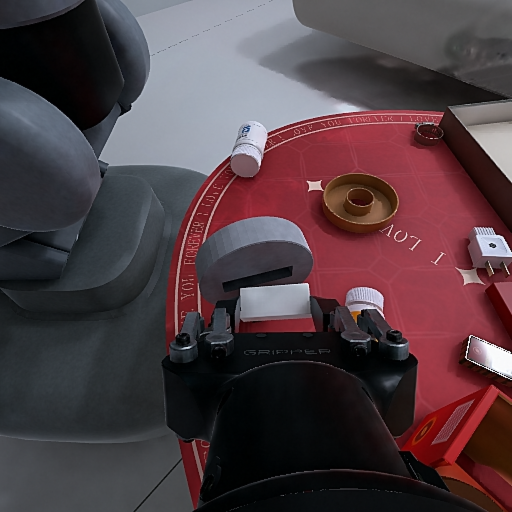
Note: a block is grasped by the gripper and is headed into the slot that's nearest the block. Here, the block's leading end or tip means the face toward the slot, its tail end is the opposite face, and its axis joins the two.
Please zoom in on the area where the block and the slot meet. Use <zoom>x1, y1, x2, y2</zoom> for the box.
<zoom>200, 220, 370, 390</zoom>
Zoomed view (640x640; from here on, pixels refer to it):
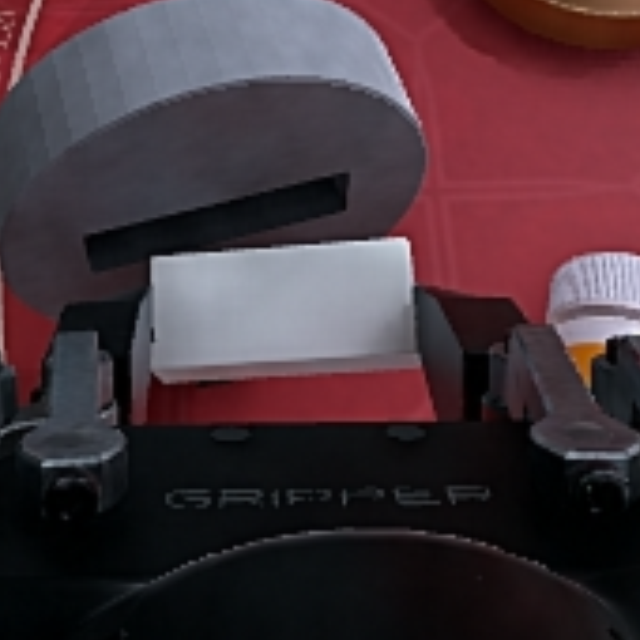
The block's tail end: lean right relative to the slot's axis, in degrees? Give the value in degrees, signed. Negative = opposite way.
-16
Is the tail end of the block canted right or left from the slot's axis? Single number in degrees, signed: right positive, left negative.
-16
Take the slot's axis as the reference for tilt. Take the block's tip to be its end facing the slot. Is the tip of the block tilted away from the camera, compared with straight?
No
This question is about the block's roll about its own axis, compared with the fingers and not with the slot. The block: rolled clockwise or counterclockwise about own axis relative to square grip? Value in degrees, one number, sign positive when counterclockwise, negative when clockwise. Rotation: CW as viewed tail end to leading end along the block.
10
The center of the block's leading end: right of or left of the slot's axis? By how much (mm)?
Right, 9.6 mm
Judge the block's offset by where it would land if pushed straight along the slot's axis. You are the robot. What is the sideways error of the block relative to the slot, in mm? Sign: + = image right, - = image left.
+9.6 mm
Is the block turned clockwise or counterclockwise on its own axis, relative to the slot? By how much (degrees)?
Counterclockwise, 10°
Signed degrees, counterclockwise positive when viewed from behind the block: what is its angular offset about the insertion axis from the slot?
+10
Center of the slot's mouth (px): (219, 223)
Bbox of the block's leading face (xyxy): [149, 236, 411, 273]
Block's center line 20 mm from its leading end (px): (284, 356)
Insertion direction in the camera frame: [-0.25, -0.78, 0.57]
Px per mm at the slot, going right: 5.0
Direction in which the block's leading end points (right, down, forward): [-0.01, -0.91, 0.42]
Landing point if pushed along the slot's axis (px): (266, 212)
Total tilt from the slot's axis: 18°
